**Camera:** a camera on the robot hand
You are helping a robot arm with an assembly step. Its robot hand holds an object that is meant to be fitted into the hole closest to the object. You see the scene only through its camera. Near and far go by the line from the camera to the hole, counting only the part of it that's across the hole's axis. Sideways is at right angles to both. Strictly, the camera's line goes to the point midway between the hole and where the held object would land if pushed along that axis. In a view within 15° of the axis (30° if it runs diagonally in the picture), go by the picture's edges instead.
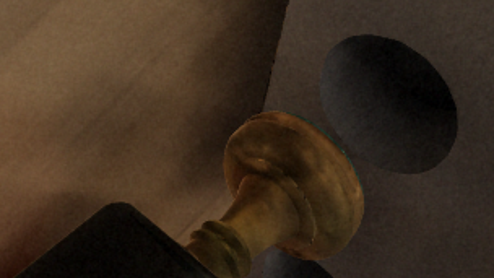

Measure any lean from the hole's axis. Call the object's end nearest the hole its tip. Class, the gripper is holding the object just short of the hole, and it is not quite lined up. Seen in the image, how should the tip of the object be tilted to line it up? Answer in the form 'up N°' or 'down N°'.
down 2°

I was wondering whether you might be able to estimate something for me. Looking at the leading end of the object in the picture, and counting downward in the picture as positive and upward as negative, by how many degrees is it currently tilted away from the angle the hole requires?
-2°

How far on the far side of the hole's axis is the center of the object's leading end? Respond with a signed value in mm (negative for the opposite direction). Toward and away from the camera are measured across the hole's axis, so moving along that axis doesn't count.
12.4

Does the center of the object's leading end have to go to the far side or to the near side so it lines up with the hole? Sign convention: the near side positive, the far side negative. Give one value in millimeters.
12.4

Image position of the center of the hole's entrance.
[382, 106]

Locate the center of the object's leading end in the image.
[302, 172]

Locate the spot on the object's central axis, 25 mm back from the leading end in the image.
[226, 245]

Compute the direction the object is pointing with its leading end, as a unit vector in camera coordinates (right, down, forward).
[0.62, -0.38, 0.69]

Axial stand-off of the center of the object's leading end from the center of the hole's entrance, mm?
20.5 mm

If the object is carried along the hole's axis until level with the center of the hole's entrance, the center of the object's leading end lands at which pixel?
[350, 130]

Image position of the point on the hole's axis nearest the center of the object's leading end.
[335, 148]
